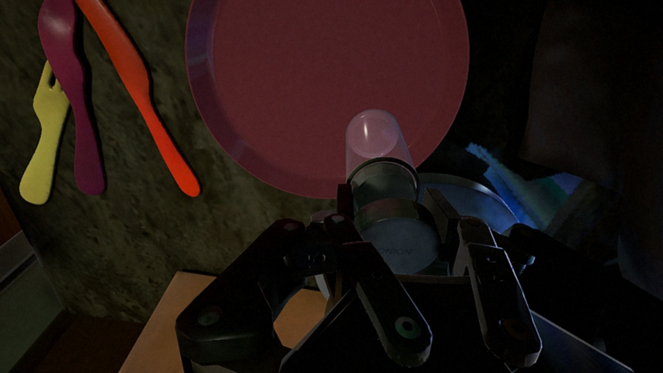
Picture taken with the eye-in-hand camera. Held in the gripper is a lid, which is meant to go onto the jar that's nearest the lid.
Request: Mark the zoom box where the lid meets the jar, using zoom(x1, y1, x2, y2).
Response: zoom(300, 140, 460, 300)
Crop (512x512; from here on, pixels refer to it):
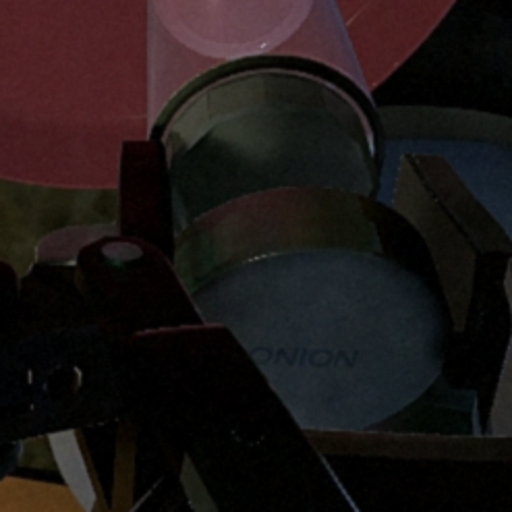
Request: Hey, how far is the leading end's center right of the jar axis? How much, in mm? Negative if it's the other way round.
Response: 0.4
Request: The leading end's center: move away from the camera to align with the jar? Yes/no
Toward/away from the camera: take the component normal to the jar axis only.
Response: No
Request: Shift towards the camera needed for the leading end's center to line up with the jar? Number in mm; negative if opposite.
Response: 1.8
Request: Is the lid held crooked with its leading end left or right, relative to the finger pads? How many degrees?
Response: 0°
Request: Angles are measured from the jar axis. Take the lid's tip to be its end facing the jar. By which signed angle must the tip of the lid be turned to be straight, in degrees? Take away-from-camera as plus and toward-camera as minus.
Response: +5°
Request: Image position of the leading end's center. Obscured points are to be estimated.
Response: x=289, y=290
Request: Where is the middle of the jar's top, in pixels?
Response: x=270, y=193
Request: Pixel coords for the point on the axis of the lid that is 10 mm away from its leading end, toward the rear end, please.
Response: x=298, y=340
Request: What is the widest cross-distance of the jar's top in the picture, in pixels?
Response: 216 px
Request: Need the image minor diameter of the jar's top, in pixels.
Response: 171 px
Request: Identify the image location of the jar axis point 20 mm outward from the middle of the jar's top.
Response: x=283, y=268
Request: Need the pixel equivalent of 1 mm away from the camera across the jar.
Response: 4.6
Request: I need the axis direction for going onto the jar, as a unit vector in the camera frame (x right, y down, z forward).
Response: [0.04, -0.56, 0.83]
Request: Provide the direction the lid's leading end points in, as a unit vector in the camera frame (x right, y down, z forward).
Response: [0.01, -0.63, 0.78]
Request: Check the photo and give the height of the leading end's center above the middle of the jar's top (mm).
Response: 23.1 mm
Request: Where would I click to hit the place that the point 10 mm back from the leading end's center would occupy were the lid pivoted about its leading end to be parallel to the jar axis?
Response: x=297, y=336
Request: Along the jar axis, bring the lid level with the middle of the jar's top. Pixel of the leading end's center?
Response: x=273, y=201
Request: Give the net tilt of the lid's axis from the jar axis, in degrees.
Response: 5°
